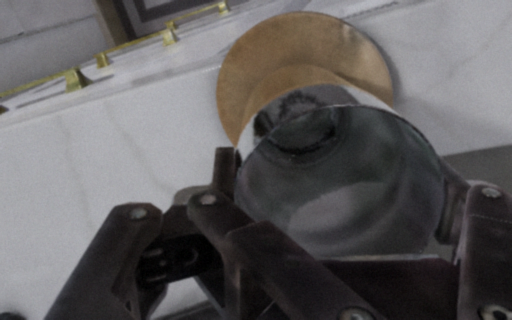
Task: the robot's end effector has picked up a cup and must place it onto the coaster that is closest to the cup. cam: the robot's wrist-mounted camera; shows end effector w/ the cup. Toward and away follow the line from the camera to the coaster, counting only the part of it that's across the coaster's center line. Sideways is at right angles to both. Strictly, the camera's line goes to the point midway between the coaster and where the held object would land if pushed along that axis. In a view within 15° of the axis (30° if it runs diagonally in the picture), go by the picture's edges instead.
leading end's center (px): (297, 115)
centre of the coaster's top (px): (299, 106)
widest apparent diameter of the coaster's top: 179 px
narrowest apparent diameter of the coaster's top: 167 px
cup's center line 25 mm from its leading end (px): (304, 130)
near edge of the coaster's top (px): (339, 21)
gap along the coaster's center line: 11 mm
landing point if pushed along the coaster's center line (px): (300, 107)

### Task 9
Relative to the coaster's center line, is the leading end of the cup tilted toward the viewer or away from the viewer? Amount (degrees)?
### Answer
12 degrees away

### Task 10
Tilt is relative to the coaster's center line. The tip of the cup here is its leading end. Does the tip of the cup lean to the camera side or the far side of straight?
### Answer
It leans to the far side, by 12°.

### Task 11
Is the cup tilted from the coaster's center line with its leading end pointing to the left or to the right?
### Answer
left

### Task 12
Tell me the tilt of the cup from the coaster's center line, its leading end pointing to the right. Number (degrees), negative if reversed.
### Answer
-14

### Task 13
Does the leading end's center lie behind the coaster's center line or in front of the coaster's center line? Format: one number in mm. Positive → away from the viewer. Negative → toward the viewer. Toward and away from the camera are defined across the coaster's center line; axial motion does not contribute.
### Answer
0

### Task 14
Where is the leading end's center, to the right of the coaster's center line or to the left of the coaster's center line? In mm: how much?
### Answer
1 mm right
